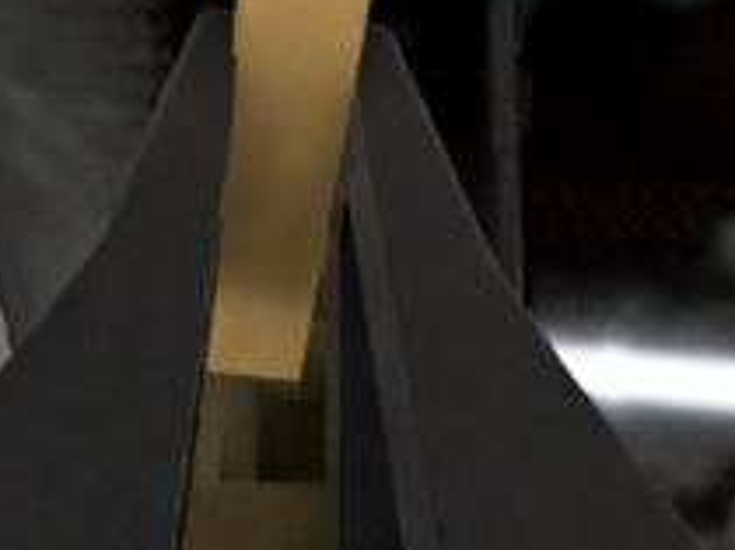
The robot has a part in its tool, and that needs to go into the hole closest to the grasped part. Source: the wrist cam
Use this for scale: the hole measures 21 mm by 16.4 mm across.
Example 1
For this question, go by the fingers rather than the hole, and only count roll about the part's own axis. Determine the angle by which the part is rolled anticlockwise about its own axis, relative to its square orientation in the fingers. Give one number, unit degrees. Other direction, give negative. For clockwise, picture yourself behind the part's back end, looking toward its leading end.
-2.9
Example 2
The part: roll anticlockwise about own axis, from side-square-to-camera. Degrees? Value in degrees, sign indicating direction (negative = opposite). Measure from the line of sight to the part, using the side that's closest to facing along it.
1.8
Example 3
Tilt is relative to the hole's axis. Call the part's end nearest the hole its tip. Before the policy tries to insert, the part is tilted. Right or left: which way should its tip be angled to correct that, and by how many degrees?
Right, 14.4 degrees
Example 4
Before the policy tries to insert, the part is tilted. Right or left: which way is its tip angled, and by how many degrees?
Left, 14.4 degrees
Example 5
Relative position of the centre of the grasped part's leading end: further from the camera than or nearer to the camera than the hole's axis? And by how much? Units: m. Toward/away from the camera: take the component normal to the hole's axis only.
0.0041 m further
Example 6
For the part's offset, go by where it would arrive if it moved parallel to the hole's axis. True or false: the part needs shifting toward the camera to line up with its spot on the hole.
True
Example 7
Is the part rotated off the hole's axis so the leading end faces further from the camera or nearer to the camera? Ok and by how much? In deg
8.9° nearer
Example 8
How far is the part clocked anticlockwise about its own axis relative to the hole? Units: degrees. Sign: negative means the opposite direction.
-1.4
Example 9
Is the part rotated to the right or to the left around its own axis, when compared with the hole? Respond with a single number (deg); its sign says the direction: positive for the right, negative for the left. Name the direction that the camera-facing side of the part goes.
-1.4
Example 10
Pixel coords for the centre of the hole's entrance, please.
[290, 400]
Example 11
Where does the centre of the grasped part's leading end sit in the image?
[256, 319]
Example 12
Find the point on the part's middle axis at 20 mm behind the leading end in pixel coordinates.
[271, 209]
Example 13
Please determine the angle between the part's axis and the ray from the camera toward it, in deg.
34.0
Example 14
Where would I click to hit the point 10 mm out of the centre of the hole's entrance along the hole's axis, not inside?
[281, 374]
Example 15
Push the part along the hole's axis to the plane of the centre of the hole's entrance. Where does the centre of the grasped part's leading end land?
[274, 372]
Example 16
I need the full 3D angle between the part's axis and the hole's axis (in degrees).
16.9
